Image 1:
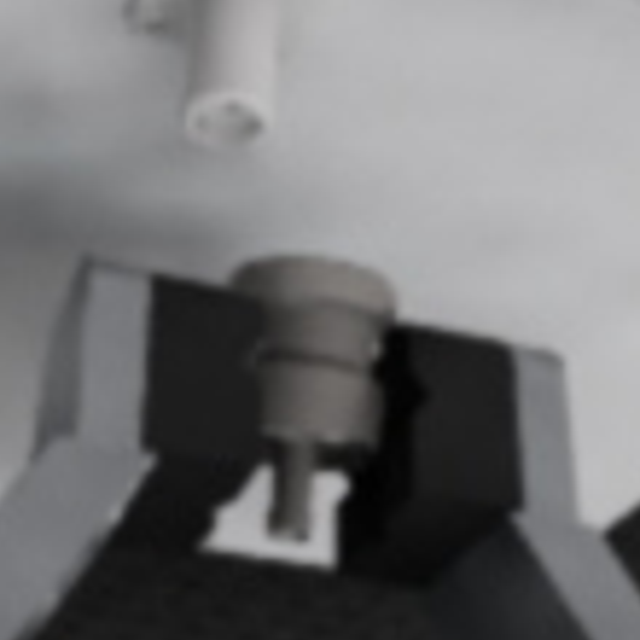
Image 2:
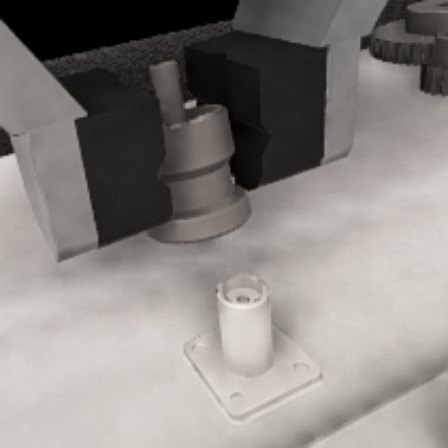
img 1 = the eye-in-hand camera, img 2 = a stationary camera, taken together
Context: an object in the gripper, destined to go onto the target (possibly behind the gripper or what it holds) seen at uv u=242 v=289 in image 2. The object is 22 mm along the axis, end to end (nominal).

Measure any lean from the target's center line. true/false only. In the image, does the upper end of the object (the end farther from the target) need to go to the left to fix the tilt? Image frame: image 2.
false
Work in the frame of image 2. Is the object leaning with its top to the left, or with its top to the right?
Top to the left
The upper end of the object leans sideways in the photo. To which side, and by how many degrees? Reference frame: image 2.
Left, 6°
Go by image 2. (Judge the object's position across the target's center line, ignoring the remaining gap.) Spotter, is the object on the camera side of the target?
Yes
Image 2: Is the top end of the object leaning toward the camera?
No
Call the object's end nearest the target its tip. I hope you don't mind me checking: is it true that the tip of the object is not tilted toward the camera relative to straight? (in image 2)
No
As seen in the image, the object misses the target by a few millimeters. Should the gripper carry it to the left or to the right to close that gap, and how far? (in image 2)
To the right, 5 mm
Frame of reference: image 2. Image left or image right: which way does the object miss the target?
Image left
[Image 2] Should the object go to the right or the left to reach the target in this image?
The right
